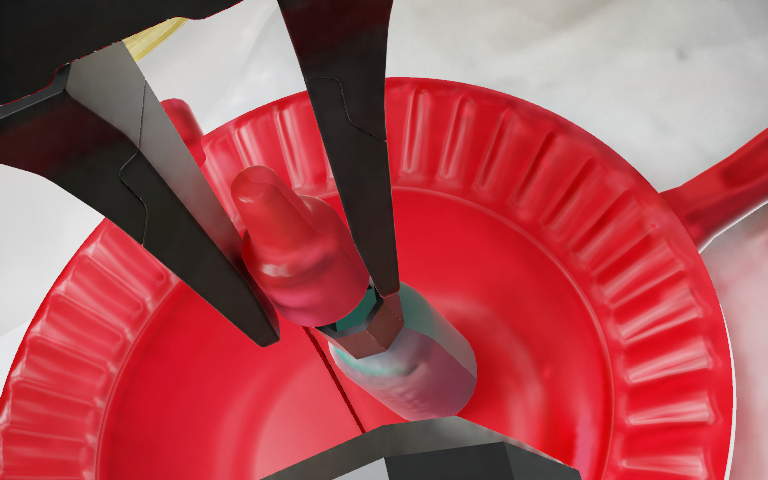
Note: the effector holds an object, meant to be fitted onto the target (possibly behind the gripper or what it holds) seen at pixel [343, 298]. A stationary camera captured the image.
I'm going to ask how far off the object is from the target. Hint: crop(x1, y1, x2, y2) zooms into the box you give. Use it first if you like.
crop(160, 90, 440, 370)
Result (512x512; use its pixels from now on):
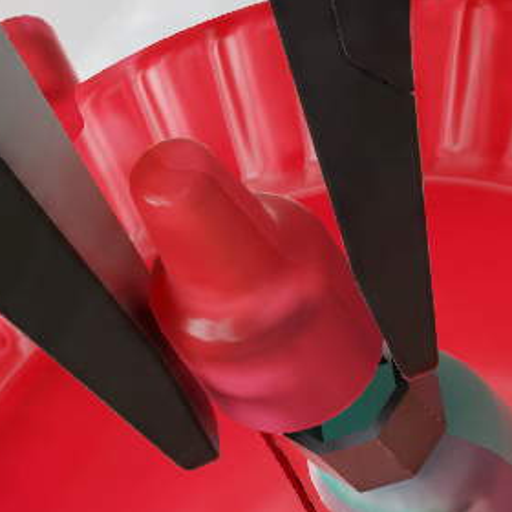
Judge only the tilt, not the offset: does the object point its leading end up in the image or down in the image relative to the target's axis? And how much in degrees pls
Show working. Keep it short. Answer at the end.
Leading end at [295, 353]
30 mm back along its center line: [191, 186]
If it were straight, that would be at [182, 245]
The difference has a component of 62.3 px up in the image
At about 9.29 px/mm, that's 62.3 / 9.29 = 6.7 mm
Its tail end leans asin(6.7 / 30) = 13° that way, so its leading end points down in the image
Final answer: Down, 13°
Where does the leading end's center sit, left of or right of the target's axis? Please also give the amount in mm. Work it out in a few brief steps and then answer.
Leading end at [295, 353], target at [335, 382]
Gap along the axis ≈ 5.2 mm
Pushed straight on, it lands at [312, 370]
Its miss has a component of 23.3 px left
Scale that way ≈ 8.68 px/mm
Offset = 23.3 / 8.68 = 2.7 mm
Final answer: Left, 2.7 mm
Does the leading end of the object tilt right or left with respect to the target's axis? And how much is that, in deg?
Left, 1°
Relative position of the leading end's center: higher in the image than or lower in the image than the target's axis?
Higher
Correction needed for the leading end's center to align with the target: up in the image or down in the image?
Down
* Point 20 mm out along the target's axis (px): [266, 315]
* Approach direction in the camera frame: [0.33, 0.38, 0.87]
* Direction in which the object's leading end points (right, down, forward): [0.31, 0.57, 0.76]
